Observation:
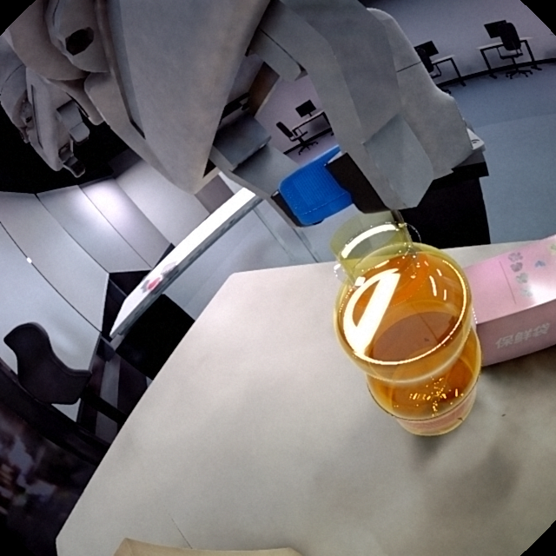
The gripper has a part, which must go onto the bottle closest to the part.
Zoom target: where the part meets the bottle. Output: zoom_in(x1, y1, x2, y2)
zoom_in(270, 90, 470, 290)
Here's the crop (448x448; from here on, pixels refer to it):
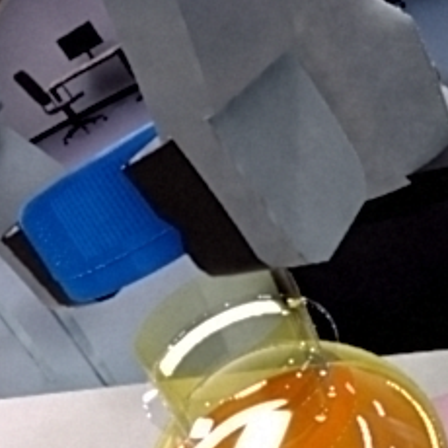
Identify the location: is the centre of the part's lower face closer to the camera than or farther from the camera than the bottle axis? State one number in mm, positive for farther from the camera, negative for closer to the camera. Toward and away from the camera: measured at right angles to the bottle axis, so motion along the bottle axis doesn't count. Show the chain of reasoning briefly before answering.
Bottom at (158, 246), bottle at (228, 344)
Gap along the axis ≈ 17.6 mm
Pushed straight on, it lands at (212, 343)
Its miss has a component of 8.0 px farther from the camera
Scale that way ≈ 3.61 px/mm
Offset = 8.0 / 3.61 = 2.2 mm
=> 2.2
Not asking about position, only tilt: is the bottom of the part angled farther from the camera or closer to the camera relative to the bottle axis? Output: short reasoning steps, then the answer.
If it were straight, the part would be seen about 69° from end-on
It's seen about 79° from end-on
Its back end leans 79 - 69 = 10° farther from the camera, so its bottom points closer to the camera
=> Closer
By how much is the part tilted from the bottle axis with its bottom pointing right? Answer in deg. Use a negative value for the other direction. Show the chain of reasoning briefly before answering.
Bottom at (158, 246)
10 mm back along its center line: (118, 183)
If it were straight, that would be at (120, 184)
The difference has a component of 1.5 px left
At about 7.5 px/mm, that's 1.5 / 7.5 = 0.2 mm
Its back end leans asin(0.2 / 10) = 1° that way, so its bottom points right
=> 1
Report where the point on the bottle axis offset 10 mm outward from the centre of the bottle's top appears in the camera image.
(199, 289)
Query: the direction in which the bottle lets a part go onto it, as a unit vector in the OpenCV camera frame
[0.57, 0.68, 0.45]
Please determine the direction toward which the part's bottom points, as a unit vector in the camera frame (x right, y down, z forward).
[0.57, 0.77, 0.30]
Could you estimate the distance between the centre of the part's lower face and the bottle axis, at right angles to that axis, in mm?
3.0
